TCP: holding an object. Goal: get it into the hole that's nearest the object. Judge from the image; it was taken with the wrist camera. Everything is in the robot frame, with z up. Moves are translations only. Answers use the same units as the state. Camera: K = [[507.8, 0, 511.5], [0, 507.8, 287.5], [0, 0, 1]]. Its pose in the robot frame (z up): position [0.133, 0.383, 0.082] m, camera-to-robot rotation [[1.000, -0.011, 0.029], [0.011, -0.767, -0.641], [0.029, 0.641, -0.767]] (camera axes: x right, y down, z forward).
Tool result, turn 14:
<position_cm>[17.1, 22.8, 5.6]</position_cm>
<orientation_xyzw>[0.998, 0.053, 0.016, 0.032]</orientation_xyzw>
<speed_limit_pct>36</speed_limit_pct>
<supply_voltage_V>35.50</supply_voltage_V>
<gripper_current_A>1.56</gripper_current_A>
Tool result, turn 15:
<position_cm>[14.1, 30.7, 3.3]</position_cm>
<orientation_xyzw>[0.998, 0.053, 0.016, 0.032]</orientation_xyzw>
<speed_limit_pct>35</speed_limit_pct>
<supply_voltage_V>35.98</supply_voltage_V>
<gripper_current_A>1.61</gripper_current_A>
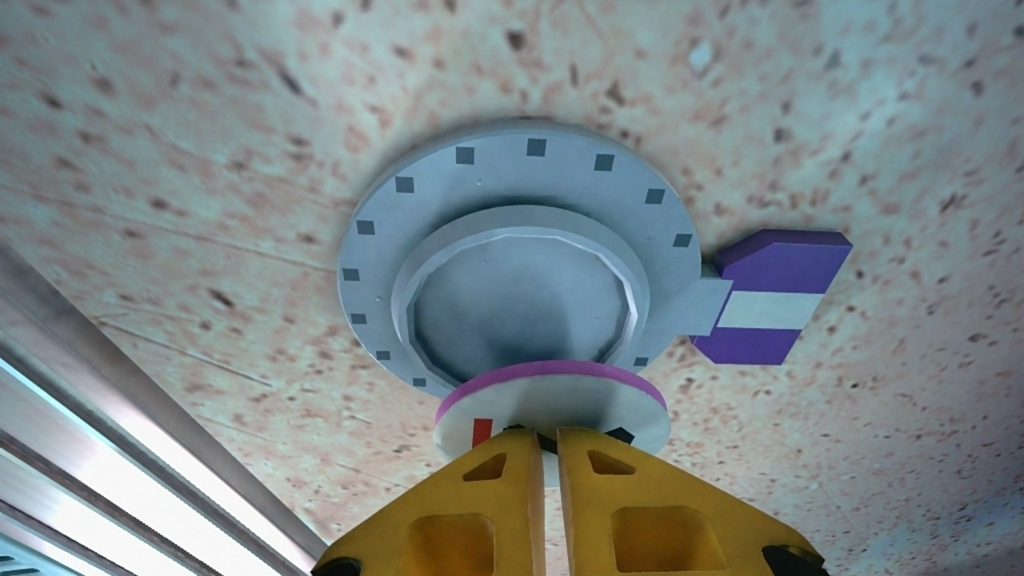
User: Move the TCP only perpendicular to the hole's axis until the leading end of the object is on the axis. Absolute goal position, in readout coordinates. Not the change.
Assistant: [13.7, 31.4, 3.3]

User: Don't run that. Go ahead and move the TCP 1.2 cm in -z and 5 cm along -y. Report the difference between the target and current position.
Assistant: [0.0, -5.0, -1.2]

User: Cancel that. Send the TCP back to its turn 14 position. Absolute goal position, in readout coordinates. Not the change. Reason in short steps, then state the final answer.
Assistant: Now at [14.1, 30.7, 3.3]
Move by [3.0, -7.9, 2.3]
x: 14.1 + 3.0 = 17.1
y: 30.7 - 7.9 = 22.8
z: 3.3 + 2.3 = 5.6
Final answer: [17.1, 22.8, 5.6]
